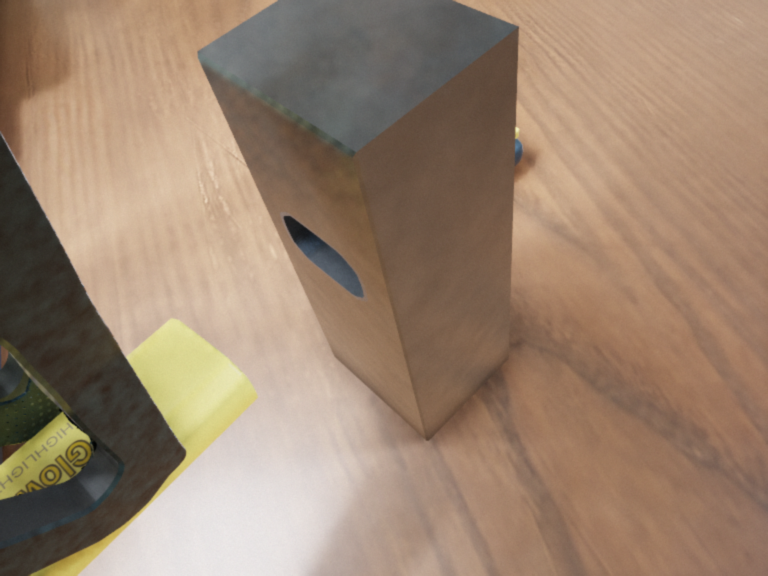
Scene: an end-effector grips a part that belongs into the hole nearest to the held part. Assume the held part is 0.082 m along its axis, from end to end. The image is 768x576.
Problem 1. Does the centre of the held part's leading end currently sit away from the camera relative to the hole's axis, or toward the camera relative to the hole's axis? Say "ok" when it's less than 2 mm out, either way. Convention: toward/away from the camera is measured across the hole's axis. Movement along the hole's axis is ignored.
Toward
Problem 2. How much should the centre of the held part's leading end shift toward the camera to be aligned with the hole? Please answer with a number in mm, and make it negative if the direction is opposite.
-7.0
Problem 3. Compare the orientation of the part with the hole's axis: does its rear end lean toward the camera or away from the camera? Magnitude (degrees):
Toward, 7.8°
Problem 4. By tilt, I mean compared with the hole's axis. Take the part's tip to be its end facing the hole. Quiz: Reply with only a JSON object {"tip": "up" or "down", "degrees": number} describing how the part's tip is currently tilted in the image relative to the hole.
{"tip": "up", "degrees": 2.8}
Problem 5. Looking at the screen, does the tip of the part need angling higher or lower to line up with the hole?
Lower
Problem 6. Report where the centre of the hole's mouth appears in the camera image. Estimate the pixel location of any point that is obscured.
[322, 256]
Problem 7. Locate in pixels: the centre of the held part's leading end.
[214, 356]
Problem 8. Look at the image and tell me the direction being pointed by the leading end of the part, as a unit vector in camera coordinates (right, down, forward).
[0.63, -0.64, 0.43]
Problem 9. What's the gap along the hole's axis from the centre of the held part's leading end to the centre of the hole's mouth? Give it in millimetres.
32.0 mm
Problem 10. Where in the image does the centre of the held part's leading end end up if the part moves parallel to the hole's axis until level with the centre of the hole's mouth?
[334, 256]
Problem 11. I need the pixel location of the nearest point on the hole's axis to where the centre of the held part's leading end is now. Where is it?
[207, 351]
